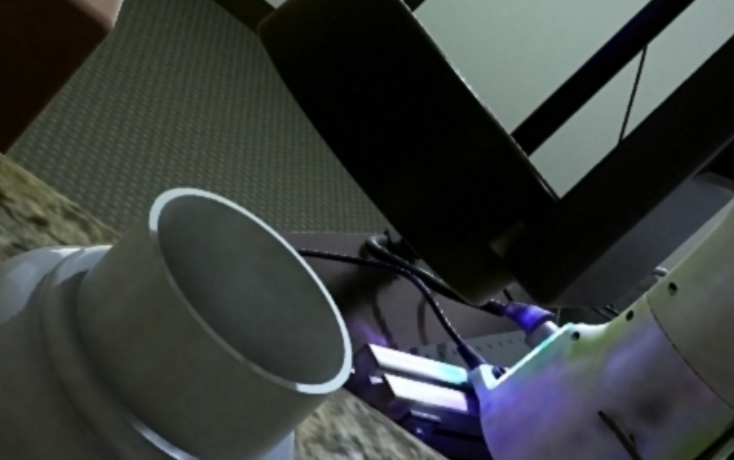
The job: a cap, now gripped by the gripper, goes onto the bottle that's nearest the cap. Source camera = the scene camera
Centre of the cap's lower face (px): (368, 164)
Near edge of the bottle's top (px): (206, 332)
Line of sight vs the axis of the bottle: 63°
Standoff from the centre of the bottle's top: 23 mm
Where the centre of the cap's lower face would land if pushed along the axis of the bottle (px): (239, 293)
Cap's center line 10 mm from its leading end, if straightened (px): (428, 103)
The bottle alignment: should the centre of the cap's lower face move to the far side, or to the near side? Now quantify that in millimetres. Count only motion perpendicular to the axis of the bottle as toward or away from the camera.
Far side, 4 mm
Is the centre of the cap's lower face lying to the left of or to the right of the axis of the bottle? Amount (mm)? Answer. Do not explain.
0 mm
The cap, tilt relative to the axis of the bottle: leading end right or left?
Left
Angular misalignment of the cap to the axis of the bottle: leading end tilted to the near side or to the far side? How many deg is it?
Near side, 13°
